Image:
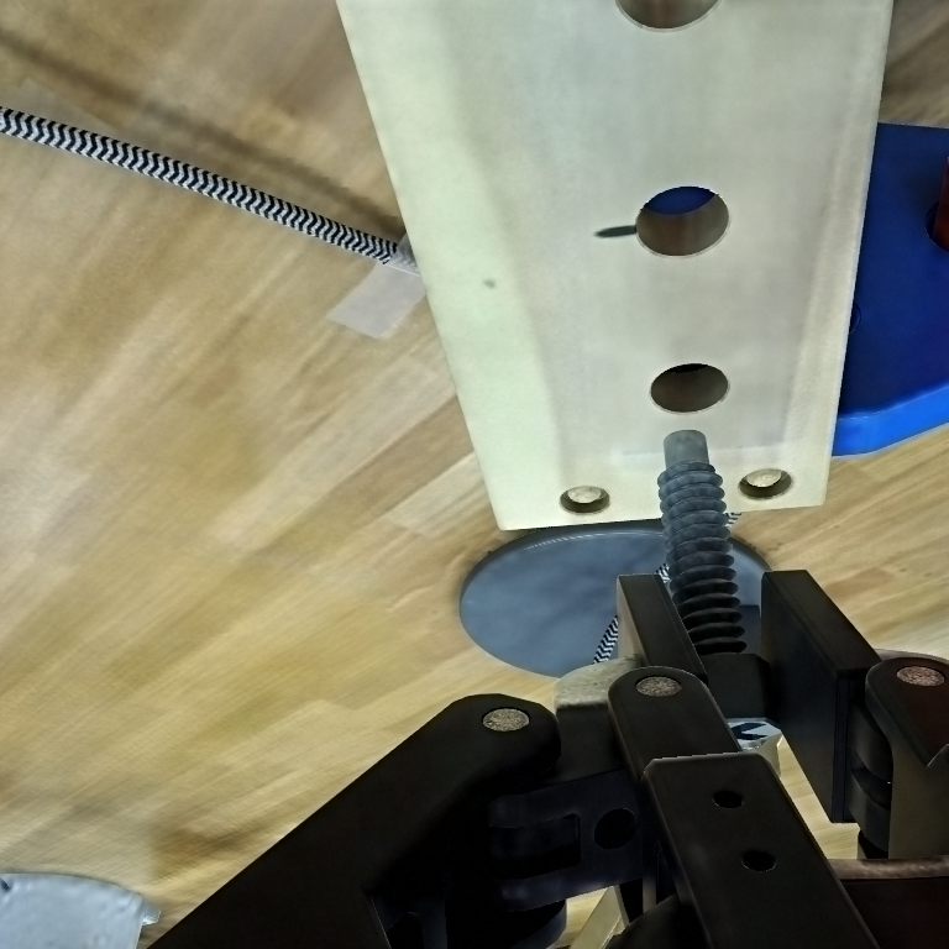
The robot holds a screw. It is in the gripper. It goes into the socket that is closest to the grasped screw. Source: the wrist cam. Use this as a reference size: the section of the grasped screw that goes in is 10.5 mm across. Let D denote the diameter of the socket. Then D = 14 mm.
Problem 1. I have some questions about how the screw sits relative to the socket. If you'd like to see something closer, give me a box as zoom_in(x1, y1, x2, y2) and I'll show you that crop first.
zoom_in(470, 190, 930, 650)
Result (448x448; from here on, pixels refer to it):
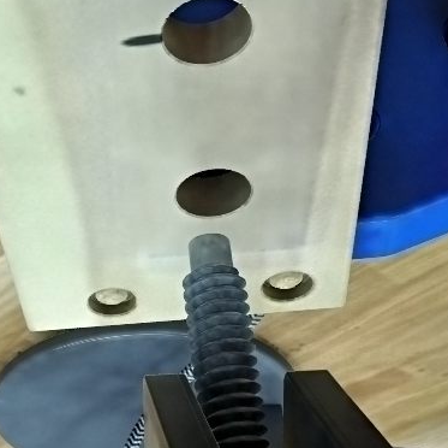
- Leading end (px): (208,241)
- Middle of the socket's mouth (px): (213,194)
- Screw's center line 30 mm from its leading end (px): (229,400)
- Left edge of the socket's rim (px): (176,199)
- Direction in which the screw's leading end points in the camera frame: [-0.03, -0.90, 0.43]
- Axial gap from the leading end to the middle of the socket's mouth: 13 mm
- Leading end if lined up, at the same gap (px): (220,251)

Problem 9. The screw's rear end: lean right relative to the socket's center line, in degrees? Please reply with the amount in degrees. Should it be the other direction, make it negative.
1

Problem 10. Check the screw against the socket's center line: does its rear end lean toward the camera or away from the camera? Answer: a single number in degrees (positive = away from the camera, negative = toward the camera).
10

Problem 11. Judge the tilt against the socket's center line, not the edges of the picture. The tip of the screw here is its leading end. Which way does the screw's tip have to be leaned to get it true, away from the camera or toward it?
Away

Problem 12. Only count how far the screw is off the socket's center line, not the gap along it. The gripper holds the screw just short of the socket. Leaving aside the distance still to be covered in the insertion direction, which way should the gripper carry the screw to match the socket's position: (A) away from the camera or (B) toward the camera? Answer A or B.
A

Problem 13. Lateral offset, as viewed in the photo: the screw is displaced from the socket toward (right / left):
Left

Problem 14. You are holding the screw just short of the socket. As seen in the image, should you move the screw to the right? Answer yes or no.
Yes
